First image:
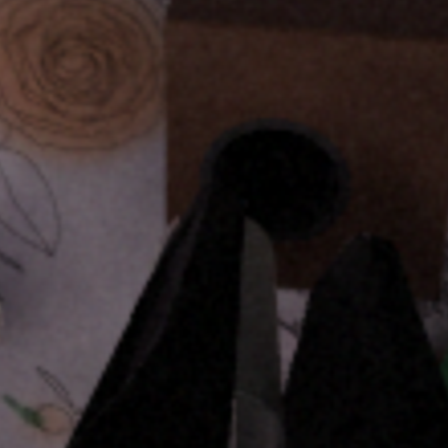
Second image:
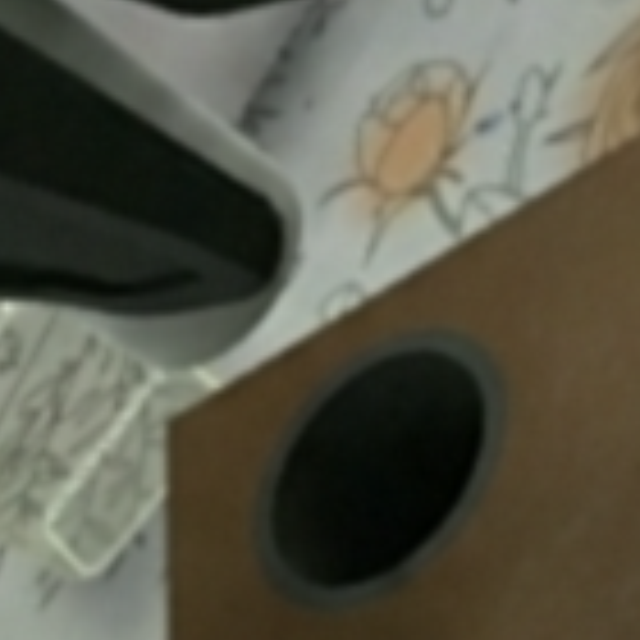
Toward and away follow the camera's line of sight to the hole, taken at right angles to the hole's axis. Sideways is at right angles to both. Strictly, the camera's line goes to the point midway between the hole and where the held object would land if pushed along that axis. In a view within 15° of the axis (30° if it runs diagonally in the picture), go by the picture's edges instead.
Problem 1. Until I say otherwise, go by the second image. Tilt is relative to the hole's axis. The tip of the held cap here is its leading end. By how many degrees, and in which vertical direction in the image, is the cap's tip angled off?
3° up
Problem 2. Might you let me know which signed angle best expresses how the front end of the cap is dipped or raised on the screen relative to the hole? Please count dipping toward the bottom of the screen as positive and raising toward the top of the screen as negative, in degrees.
-3°
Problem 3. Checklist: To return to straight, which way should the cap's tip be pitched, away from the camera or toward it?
The tip should be pitched 6° toward the camera.
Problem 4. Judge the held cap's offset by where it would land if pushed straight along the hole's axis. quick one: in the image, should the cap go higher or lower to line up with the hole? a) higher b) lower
b
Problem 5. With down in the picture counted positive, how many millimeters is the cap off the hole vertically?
-3.8 mm
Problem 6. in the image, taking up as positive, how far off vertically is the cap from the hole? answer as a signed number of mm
+3.8 mm
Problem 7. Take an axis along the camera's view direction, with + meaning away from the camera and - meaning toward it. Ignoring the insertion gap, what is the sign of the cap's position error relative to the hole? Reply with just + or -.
+
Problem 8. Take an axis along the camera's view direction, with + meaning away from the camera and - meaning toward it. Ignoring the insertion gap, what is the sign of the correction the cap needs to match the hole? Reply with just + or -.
-
